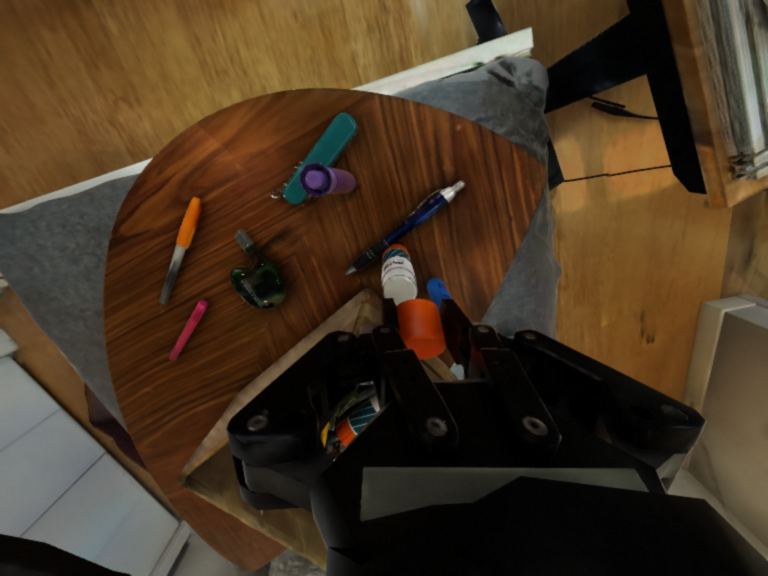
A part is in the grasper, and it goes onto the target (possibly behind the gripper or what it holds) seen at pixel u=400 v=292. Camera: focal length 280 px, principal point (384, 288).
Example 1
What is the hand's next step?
Tilt the part's back end 30.0 deg nearer to the camera, pivoting on its leading end. Shift the part 0.8 cm to the left and 0.2 cm nearer to the camera. Then guide it straight on.

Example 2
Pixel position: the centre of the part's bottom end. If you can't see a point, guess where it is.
(415, 311)

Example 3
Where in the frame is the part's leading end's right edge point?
(438, 309)

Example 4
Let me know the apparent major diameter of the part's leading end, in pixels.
46 px

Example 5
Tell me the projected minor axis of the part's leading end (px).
25 px

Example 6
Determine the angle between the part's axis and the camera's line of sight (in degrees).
56.3 deg

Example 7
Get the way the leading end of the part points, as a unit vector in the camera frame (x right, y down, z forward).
[-0.03, -0.78, 0.63]

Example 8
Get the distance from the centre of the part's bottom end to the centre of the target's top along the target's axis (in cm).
2.9 cm

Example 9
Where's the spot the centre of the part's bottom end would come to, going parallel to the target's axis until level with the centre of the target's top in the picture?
(412, 293)

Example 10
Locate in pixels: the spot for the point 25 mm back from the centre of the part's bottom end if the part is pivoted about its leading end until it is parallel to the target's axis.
(419, 332)
